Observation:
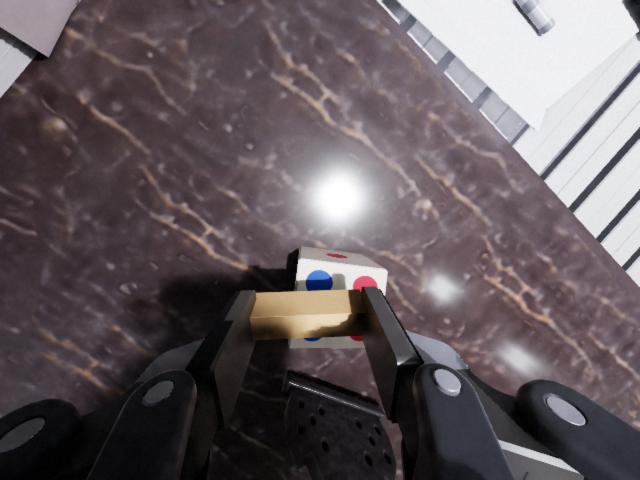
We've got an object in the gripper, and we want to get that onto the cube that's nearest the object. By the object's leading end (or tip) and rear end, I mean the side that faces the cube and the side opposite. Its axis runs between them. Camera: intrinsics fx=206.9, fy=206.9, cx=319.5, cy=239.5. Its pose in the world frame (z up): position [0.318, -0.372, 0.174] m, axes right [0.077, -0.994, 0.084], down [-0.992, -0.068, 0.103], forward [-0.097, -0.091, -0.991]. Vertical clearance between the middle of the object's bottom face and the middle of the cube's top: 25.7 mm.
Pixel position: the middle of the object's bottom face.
(308, 301)

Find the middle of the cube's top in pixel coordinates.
(338, 307)

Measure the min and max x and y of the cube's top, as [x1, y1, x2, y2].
[288, 259, 388, 351]

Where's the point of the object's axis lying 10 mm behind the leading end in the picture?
(308, 318)

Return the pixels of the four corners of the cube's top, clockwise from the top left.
(294, 259), (388, 265), (379, 351), (288, 349)

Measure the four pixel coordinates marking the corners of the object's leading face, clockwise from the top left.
(254, 292), (359, 288), (356, 310), (257, 314)

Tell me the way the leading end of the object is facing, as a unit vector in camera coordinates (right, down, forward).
[-0.08, -0.41, 0.91]

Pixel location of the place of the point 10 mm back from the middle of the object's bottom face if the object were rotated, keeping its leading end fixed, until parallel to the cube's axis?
(308, 311)

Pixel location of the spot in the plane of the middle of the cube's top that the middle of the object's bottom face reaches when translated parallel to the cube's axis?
(306, 284)

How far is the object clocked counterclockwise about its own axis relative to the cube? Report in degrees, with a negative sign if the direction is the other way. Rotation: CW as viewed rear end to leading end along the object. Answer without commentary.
5

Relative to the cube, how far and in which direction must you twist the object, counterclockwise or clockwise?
Twist it 5° clockwise.

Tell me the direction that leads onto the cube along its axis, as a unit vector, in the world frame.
[0.00, 0.00, -1.00]

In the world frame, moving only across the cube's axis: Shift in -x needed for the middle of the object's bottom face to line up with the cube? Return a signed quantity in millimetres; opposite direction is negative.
13.2

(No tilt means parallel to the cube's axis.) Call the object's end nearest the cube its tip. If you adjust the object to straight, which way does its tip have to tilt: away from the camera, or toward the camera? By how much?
Away from the camera, 18 degrees

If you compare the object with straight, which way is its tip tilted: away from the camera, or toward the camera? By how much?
Toward the camera, 18 degrees

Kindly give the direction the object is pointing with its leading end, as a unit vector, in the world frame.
[0.31, 0.03, -0.95]

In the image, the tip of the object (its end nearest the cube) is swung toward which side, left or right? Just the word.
right

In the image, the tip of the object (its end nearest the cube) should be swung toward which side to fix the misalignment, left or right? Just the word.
left

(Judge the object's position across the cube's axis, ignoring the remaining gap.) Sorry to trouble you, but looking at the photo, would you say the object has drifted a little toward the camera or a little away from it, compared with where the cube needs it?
toward

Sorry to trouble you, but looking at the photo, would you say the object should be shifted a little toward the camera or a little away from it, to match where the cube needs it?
away
